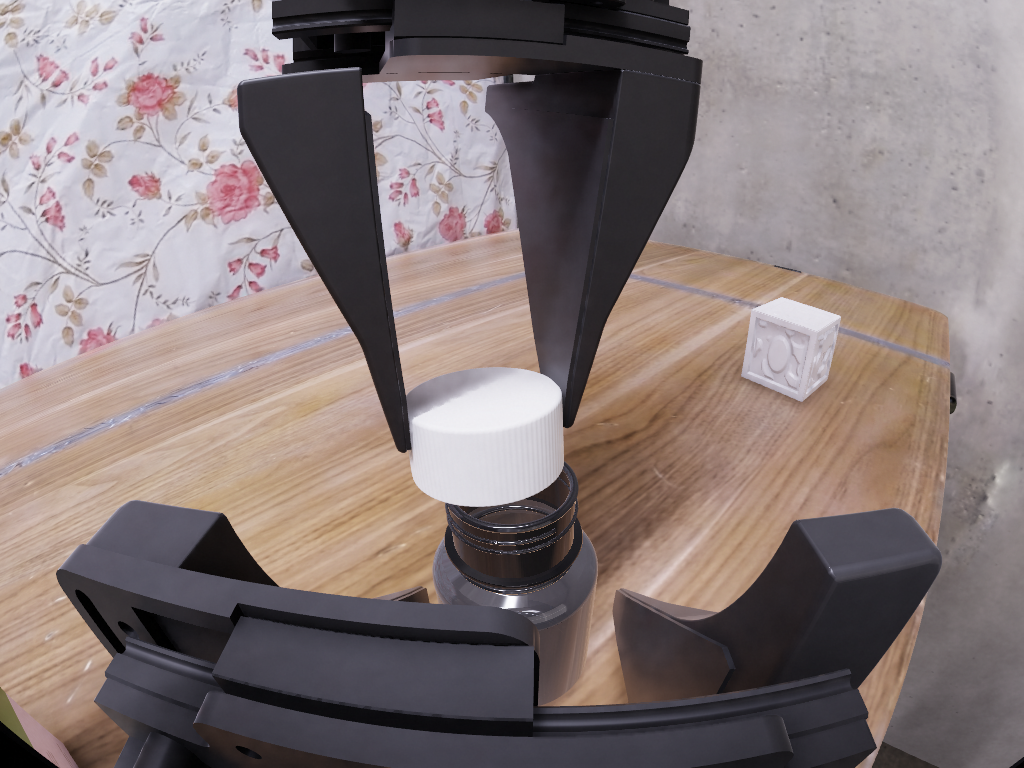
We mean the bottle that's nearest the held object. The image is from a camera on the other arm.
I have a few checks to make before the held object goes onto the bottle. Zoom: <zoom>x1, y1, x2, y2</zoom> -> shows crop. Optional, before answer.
<zoom>370, 310, 660, 600</zoom>
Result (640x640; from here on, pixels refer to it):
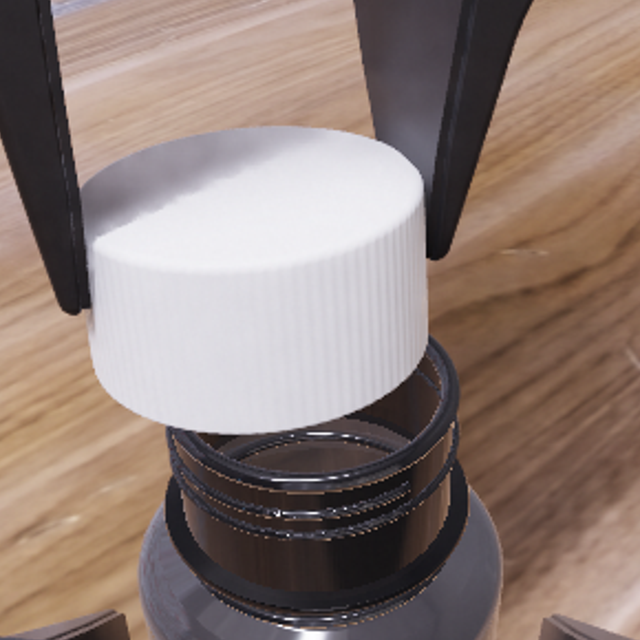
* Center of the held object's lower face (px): [259, 338]
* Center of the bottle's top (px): [310, 380]
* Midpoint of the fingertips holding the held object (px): [239, 256]
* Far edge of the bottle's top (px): [303, 296]
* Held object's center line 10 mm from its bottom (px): [251, 257]
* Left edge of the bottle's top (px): [160, 388]
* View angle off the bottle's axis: 51.7 degrees
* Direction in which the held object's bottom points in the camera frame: [0.06, 0.93, 0.36]
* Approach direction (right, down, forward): [0.04, 0.89, 0.45]
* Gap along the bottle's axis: 4.0 mm
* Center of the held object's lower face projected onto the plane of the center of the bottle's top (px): [262, 366]

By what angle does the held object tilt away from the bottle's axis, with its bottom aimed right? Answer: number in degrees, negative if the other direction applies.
1.2

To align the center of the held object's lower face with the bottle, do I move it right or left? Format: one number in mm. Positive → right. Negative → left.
5.4

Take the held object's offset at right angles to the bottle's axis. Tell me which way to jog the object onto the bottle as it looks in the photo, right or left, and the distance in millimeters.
Right, 5.4 millimeters

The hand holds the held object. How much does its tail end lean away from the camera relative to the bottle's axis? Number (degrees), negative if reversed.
5.7

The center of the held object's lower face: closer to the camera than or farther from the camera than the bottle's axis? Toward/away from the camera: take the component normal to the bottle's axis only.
Farther

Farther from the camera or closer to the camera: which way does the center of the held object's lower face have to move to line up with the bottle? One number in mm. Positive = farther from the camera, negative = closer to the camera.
-3.0
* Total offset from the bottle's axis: 6.1 mm
